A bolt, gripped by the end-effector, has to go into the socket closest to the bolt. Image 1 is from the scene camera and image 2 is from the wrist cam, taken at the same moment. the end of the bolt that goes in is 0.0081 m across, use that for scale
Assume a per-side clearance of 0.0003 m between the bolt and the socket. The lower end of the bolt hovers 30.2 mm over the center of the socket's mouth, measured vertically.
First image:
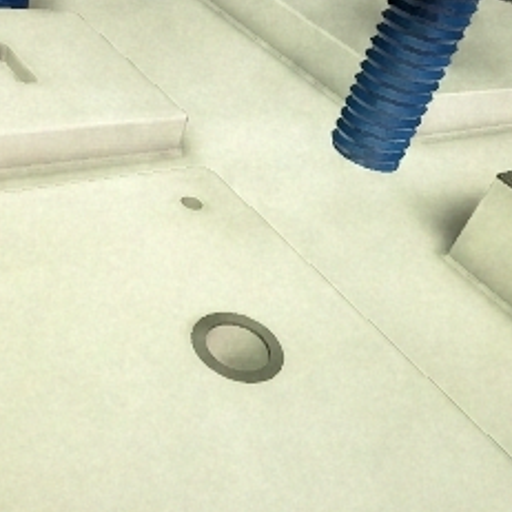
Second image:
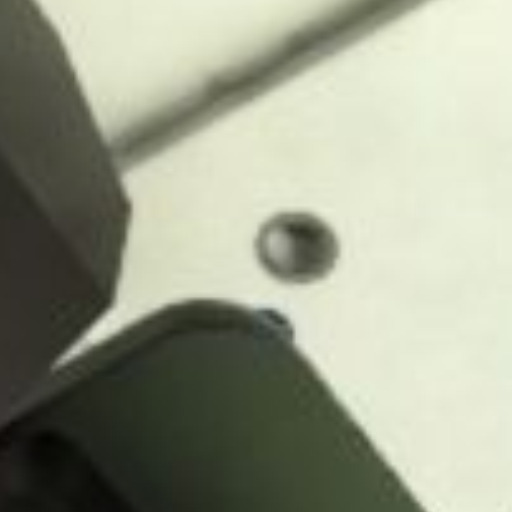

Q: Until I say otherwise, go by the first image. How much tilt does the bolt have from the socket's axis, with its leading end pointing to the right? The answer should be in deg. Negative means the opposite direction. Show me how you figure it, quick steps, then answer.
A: Leading end at (363, 151)
10 mm back along its center line: (404, 64)
If it were straight, that would be at (405, 65)
The difference has a component of 1.2 px to the left
At about 10.19 px/mm, that's 1.2 / 10.19 = 0.1 mm
Its back end leans asin(0.1 / 10) = 1° that way, so its leading end points to the right
So: 1

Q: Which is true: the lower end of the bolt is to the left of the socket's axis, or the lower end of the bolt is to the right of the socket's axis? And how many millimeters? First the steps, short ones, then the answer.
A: Leading end at (363, 151), socket at (238, 345)
Gap along the axis ≈ 30.2 mm
Pushed straight in, it lands at (271, 345)
Its miss has a component of 30.4 px to the right
Scale that way ≈ 7.6 px/mm
Offset = 30.4 / 7.6 = 4.0 mm
So: 4.0 mm right

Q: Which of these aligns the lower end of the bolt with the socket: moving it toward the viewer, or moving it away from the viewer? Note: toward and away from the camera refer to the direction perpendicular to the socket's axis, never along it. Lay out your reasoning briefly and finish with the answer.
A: The first image: leading end at (363, 151), socket at (238, 345)
The second image: leading end at (263, 333), socket at (296, 248)
Let g be the gap along the axis, d the offset away from the first image's camera, and s the offset to the right in the first image
s ≈ 4.0 mm
In the first image it looks 24.4 mm out along the axis: 0.75 g + 0.66 d - 0.02 s = 24.4
In the second image it looks -2.0 mm across the axis (right is positive): -0.98 d + 0.22 s = -2.0
Solving: g = 30.1 mm, d = 2.9 mm
So: Toward
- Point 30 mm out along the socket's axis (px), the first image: (323, 148)
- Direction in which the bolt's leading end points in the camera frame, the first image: [-0.28, 0.77, 0.58]
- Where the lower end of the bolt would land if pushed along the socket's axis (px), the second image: (288, 220)
